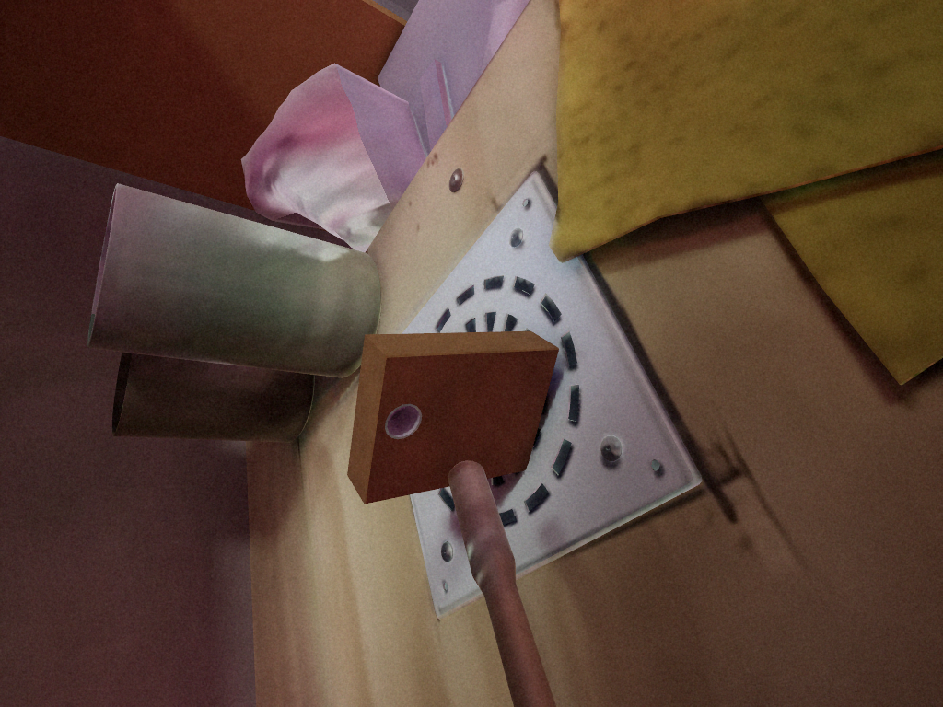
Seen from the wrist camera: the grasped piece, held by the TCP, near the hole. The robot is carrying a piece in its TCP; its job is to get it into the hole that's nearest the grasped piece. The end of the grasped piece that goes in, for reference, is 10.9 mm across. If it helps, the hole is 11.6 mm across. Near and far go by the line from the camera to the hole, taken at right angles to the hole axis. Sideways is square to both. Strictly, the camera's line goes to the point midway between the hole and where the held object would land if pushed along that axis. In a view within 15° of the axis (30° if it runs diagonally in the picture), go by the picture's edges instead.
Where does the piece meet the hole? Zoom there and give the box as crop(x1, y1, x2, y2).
crop(350, 370, 600, 620)
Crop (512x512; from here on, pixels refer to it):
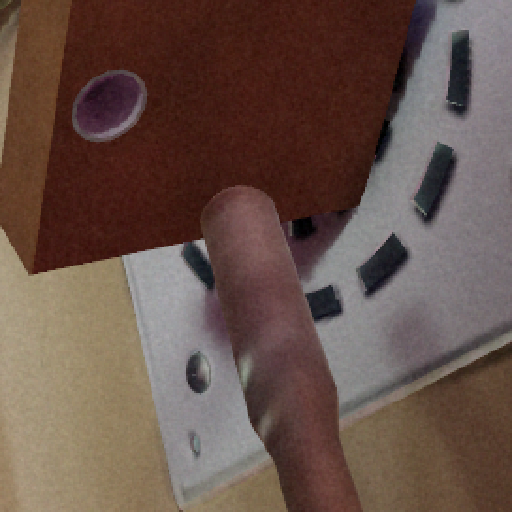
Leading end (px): [236, 211]
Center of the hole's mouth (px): [110, 106]
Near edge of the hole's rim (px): [91, 84]
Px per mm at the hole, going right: 6.3
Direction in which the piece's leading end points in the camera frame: [-0.21, -0.50, 0.84]
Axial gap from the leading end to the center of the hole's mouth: 28.9 mm
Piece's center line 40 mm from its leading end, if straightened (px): [408, 406]
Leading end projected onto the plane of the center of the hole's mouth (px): [147, 111]
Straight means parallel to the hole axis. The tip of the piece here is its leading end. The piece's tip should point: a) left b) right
a
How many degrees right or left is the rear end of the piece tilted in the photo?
18° left.
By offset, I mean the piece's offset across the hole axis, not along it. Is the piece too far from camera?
Yes
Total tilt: 19°
